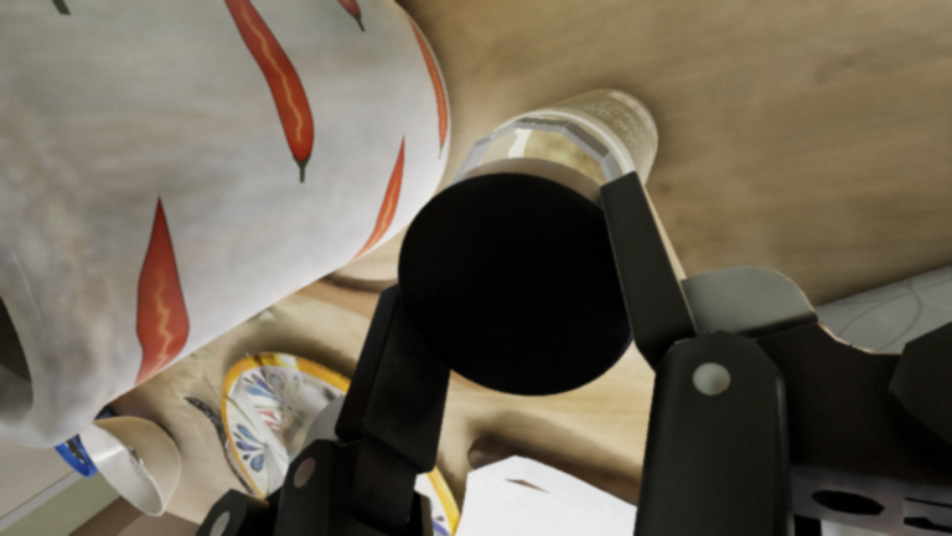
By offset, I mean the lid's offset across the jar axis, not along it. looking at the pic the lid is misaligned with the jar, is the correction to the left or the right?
to the left
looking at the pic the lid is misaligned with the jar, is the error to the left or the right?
to the right
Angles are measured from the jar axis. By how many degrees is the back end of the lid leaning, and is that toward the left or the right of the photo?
7°, toward the right.
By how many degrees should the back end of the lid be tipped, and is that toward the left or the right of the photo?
7°, toward the left.
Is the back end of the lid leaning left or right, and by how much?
Right, 7°
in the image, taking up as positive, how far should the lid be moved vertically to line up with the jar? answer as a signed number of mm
+8 mm
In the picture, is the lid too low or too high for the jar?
It's too low in the picture.
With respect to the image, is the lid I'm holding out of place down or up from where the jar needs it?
down
